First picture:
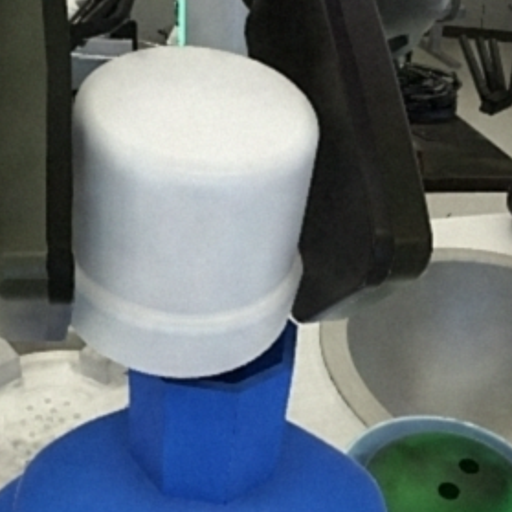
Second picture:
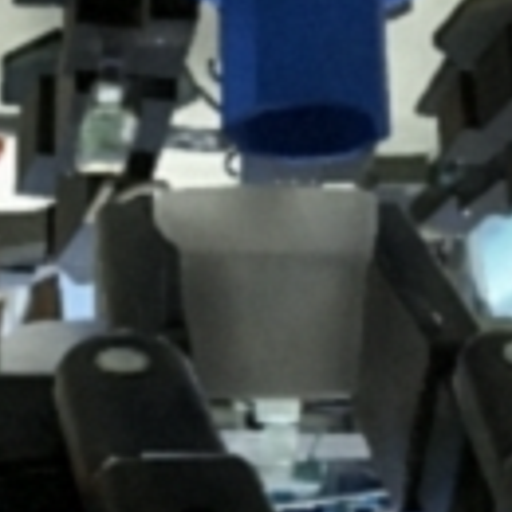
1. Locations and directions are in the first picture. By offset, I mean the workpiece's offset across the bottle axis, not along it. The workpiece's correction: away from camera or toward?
Away from the camera.
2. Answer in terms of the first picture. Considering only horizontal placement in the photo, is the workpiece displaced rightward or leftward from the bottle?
It's displaced leftward.
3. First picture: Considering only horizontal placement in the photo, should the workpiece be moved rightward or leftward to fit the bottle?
It should be moved rightward.
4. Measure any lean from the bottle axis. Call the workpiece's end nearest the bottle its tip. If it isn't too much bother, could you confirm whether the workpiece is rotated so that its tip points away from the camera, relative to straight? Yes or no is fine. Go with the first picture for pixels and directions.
Yes
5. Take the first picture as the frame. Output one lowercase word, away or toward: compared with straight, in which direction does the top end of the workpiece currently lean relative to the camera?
toward
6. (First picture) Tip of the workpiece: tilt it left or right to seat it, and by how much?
Right by 5°
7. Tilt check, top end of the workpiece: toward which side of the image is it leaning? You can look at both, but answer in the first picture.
Right
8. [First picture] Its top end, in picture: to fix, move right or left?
left
